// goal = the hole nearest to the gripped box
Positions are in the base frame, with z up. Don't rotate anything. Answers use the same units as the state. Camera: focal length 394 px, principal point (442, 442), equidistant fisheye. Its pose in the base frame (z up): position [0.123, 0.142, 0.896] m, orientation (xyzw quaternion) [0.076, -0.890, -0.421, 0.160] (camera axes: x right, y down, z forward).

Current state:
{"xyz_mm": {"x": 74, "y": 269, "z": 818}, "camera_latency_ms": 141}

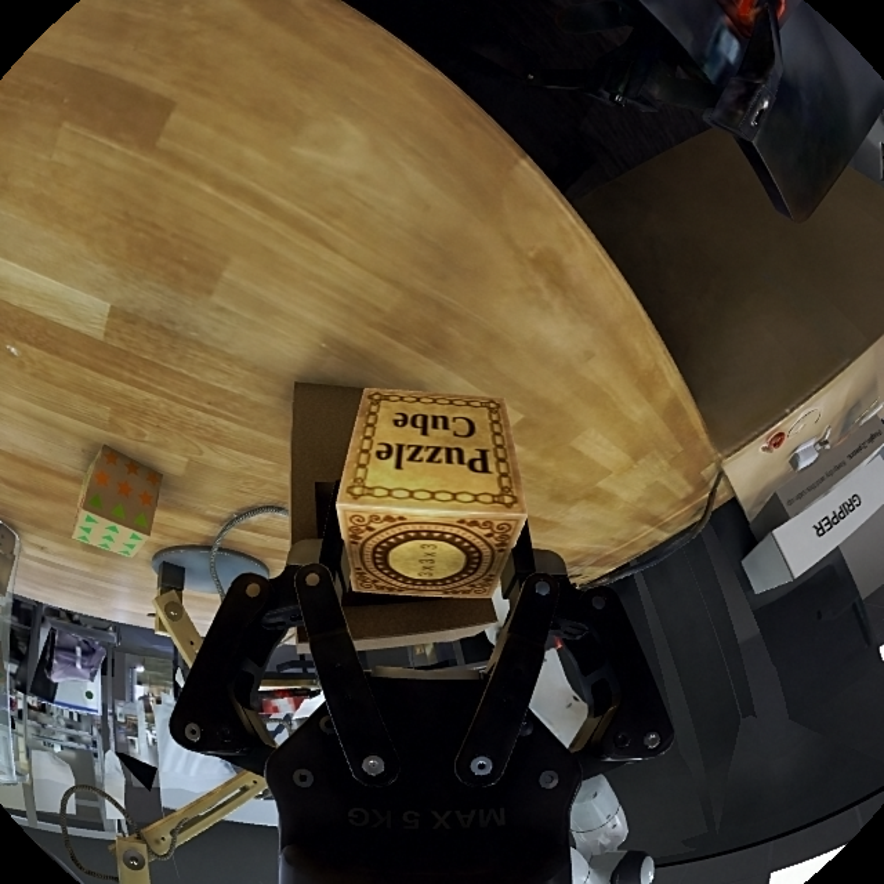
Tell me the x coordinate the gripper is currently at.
74
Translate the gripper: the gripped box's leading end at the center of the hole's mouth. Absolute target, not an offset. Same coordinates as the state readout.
{"x": 91, "y": 279, "z": 813}
